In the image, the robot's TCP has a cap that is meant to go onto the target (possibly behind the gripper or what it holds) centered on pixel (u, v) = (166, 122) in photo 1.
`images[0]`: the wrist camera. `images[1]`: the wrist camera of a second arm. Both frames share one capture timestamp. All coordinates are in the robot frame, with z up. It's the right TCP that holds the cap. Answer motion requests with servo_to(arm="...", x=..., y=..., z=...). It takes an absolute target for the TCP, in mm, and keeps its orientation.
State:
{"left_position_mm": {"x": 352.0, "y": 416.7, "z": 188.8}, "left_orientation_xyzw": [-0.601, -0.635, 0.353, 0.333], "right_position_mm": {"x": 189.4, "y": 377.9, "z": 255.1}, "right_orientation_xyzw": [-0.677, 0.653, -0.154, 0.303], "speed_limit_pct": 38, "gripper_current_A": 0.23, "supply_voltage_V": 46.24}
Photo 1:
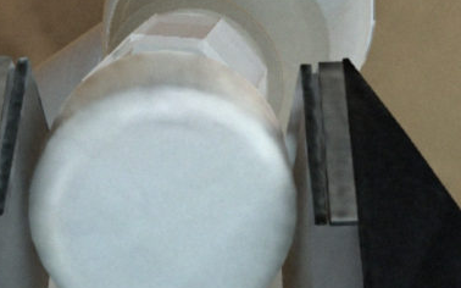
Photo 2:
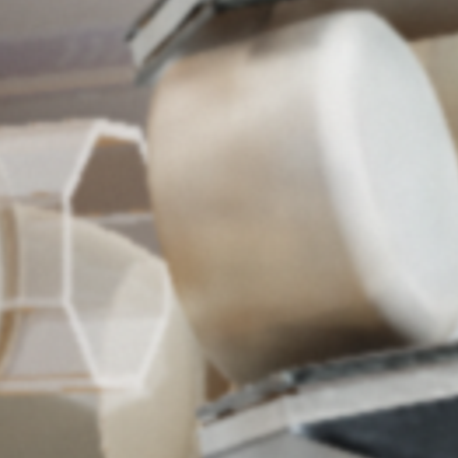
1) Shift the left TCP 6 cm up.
servo_to(arm="left", x=352.0, y=416.7, z=248.8)
